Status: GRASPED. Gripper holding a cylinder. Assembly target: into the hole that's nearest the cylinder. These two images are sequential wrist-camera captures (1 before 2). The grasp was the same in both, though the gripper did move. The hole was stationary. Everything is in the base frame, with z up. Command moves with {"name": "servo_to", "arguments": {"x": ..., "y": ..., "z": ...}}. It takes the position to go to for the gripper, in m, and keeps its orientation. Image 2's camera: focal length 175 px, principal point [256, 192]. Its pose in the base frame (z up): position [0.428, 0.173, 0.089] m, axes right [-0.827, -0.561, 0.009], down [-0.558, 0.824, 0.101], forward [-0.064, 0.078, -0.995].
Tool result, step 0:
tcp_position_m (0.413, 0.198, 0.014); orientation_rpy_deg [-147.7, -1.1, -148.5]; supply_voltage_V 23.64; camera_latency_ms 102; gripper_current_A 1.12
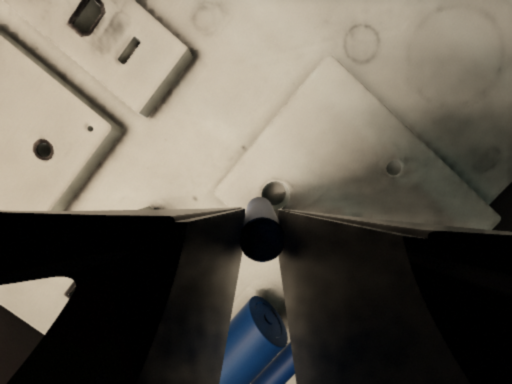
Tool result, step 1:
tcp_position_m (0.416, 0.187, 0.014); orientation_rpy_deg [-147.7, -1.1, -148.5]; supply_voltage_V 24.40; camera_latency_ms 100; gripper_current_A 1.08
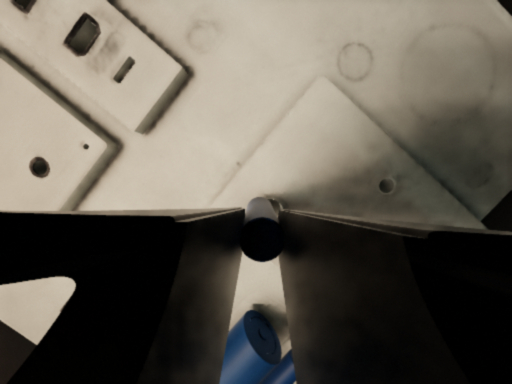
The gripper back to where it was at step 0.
{"name": "servo_to", "arguments": {"x": 0.413, "y": 0.198, "z": 0.014}}
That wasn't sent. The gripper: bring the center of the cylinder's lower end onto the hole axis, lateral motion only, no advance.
{"name": "servo_to", "arguments": {"x": 0.409, "y": 0.185, "z": 0.014}}
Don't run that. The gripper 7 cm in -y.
{"name": "servo_to", "arguments": {"x": 0.416, "y": 0.117, "z": 0.014}}
